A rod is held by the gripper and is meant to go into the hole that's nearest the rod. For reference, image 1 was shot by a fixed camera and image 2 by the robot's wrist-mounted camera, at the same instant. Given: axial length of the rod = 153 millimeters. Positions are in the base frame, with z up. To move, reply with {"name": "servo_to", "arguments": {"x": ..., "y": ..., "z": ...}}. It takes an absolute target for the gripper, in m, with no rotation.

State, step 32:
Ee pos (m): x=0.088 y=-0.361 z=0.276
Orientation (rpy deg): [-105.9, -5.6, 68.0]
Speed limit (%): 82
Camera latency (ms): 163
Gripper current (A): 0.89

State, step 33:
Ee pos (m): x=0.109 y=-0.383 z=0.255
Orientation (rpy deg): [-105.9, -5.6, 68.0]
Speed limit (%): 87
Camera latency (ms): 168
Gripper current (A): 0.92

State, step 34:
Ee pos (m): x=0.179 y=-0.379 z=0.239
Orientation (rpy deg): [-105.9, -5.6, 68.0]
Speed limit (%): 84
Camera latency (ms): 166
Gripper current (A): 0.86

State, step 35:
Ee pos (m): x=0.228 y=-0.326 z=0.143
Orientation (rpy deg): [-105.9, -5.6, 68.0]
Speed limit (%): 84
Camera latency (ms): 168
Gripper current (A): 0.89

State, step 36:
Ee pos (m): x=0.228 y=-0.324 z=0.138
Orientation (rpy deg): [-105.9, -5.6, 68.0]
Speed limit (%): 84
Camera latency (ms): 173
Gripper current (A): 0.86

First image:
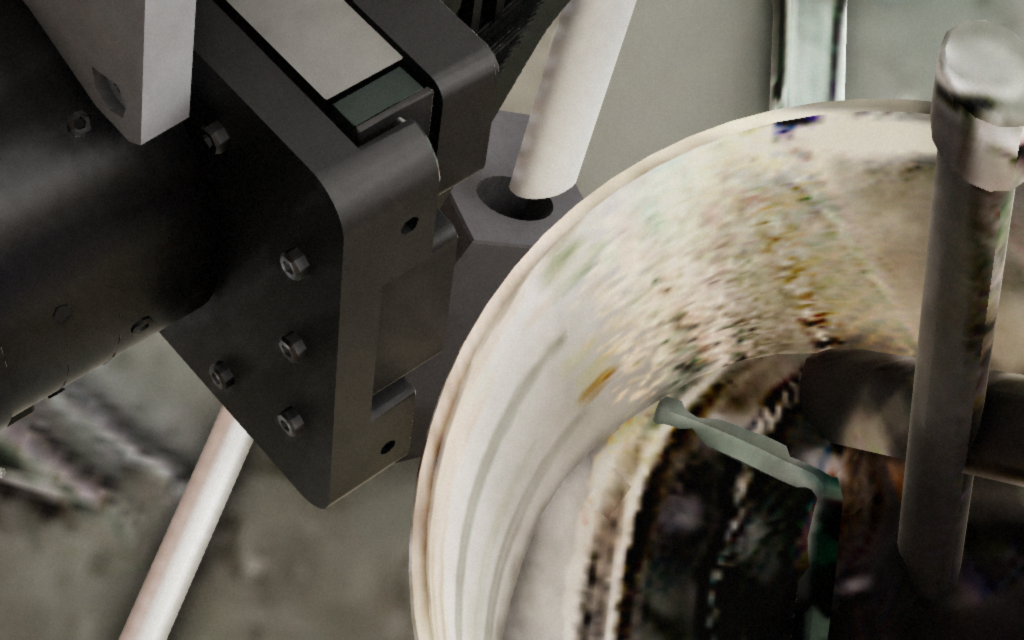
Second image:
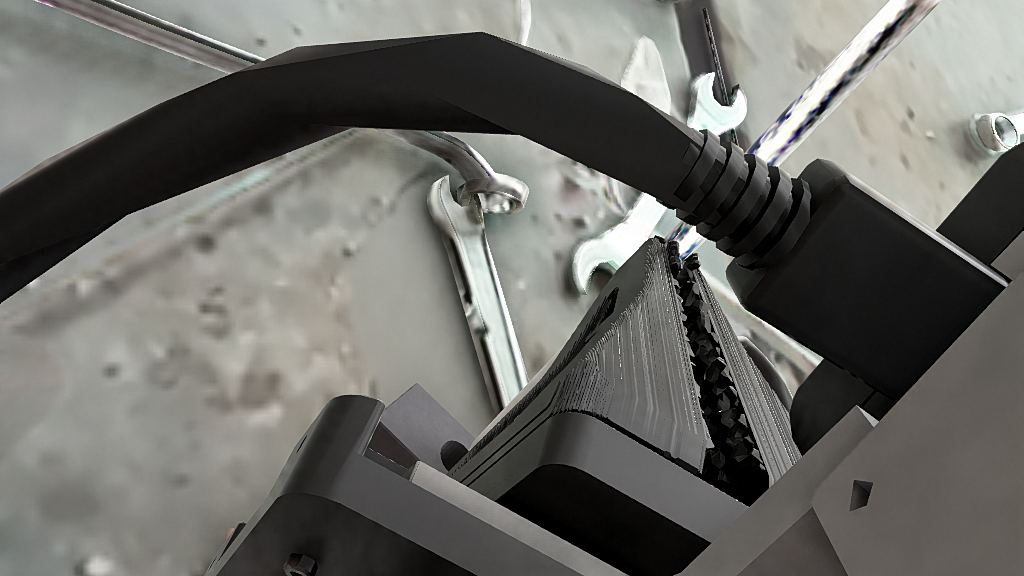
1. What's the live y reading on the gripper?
-0.324
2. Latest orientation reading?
[-105.9, -5.6, 68.0]
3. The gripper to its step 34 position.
{"name": "servo_to", "arguments": {"x": 0.179, "y": -0.379, "z": 0.239}}
